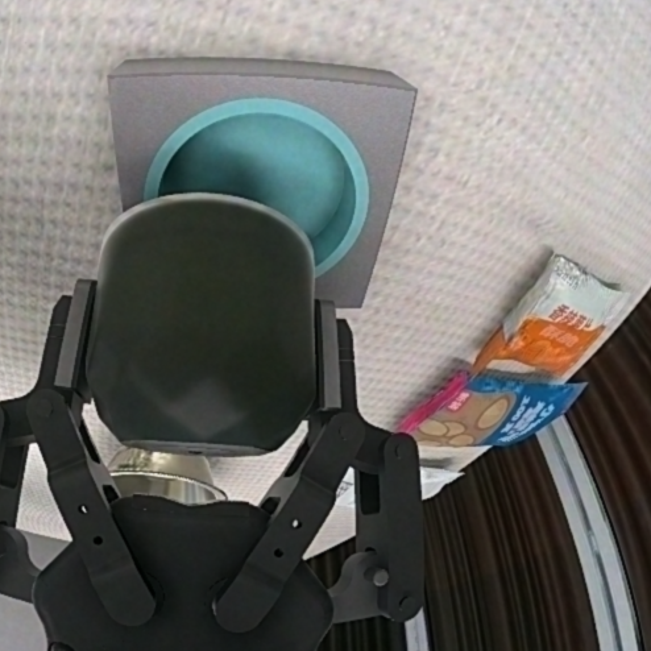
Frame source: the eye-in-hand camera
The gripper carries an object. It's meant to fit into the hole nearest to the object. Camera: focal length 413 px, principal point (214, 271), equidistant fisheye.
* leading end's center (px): (206, 262)
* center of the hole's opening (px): (257, 209)
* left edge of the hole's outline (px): (157, 213)
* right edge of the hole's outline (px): (355, 208)
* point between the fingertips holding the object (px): (205, 299)
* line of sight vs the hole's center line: 31°
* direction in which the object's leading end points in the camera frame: [0.04, -0.86, 0.50]
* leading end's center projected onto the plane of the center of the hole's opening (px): (208, 231)
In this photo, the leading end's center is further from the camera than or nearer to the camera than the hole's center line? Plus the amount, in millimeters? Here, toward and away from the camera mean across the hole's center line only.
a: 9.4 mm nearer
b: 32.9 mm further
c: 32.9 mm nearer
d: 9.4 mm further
d
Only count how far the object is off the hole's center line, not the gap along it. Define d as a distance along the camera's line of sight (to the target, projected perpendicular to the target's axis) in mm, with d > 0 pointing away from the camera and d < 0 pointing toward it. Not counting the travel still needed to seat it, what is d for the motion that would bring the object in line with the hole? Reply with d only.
-9.4
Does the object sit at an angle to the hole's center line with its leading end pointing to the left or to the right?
right
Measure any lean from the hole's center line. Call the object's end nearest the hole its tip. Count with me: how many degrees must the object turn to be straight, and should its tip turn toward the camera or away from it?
20 degrees, away from the camera.
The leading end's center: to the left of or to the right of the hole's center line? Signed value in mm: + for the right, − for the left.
-19.5
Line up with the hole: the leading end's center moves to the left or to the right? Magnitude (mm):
right, 19.5 mm
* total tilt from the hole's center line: 20°
